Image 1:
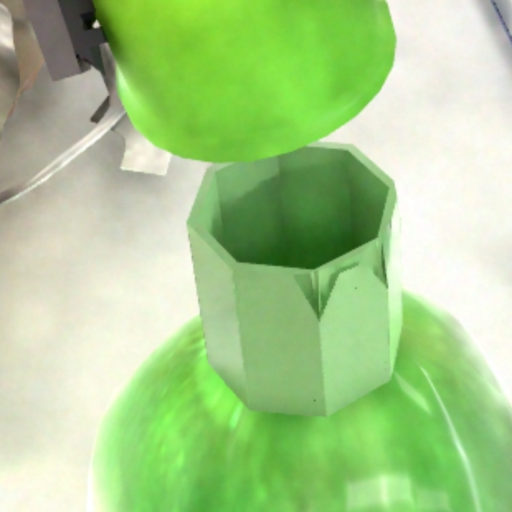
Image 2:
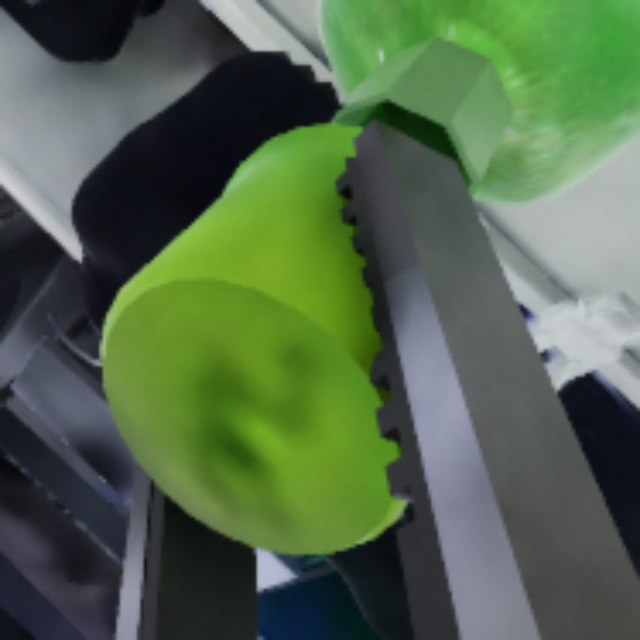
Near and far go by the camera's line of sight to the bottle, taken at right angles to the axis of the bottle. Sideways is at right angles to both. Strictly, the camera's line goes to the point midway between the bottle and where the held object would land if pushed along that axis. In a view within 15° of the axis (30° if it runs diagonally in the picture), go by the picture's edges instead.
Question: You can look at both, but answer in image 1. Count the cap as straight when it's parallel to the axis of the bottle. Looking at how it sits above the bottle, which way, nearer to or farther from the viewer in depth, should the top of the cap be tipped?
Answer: Away from the viewer
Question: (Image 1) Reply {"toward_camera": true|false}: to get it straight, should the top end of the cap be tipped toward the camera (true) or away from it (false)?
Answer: {"toward_camera": false}
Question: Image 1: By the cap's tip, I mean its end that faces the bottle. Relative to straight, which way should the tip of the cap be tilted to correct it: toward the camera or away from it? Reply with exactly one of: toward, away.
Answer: toward
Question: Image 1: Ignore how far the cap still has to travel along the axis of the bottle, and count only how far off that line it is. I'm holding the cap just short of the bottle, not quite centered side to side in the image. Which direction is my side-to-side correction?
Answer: Rightward.
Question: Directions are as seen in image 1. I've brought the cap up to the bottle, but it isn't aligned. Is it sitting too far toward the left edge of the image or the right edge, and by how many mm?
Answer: The left edge, 2.9 mm
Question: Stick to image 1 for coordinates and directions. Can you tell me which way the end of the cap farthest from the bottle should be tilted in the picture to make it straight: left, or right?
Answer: Right
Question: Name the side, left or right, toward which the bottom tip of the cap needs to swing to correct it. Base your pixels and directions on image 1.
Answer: left
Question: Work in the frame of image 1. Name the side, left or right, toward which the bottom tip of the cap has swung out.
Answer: right
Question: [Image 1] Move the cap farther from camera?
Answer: Yes
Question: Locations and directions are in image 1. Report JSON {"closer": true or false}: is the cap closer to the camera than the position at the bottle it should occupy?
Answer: {"closer": true}
